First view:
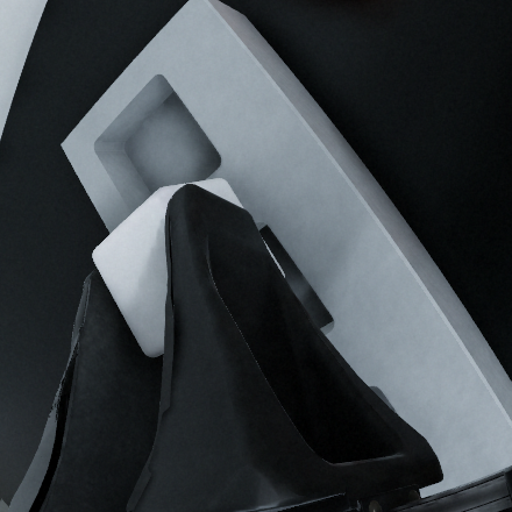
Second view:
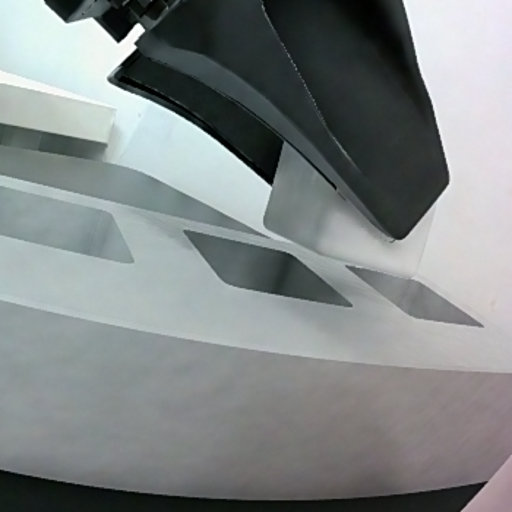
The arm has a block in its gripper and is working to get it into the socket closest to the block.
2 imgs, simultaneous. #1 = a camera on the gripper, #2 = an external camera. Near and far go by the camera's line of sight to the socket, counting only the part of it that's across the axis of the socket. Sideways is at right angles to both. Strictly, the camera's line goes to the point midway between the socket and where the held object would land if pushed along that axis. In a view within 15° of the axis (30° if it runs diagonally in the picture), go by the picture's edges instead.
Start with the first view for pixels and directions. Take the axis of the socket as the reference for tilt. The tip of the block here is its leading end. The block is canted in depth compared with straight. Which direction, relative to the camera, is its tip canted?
Toward the camera
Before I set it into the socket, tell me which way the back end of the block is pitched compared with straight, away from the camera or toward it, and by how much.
Away from the camera by 6°
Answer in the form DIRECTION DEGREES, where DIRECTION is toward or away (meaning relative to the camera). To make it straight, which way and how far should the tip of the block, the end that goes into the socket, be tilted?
away 6
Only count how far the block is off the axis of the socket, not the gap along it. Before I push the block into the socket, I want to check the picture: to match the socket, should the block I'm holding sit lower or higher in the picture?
lower
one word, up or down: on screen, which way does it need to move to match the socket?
down
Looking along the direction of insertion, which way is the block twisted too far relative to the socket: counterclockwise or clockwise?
clockwise
